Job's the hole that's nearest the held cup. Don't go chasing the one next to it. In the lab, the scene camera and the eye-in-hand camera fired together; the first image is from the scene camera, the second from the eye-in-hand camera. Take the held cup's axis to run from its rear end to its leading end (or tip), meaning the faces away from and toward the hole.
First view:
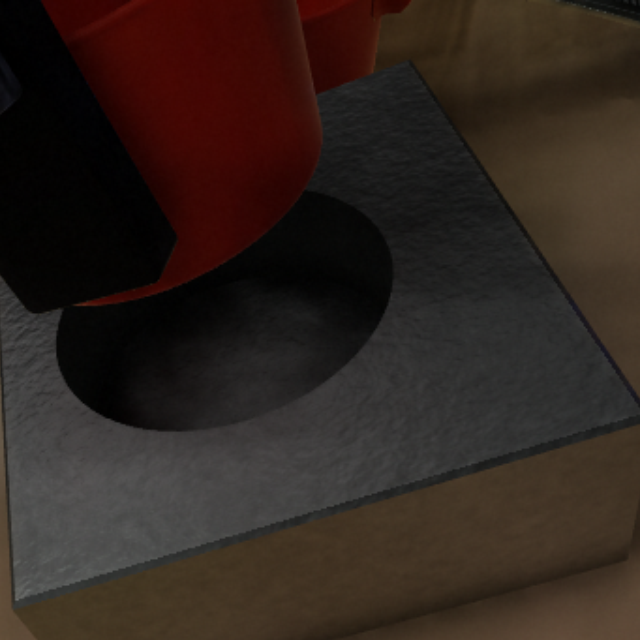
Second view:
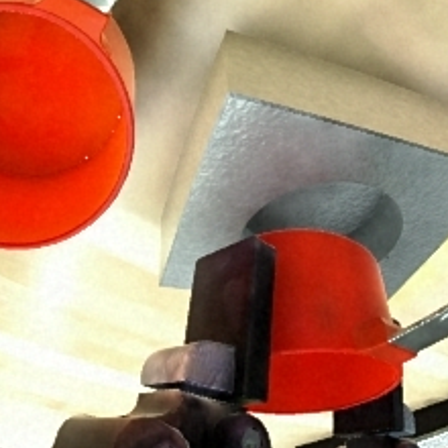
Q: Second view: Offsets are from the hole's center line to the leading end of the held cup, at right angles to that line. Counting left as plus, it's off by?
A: 10.9 mm
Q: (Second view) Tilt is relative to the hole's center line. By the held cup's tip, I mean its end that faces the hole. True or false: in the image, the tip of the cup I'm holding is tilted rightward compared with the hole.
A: True
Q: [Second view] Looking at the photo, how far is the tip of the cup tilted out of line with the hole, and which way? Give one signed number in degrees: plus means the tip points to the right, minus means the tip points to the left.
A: 6°
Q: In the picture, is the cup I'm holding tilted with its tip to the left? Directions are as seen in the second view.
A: No
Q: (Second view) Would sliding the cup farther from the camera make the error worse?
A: No
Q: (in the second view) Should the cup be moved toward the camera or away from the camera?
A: away from the camera
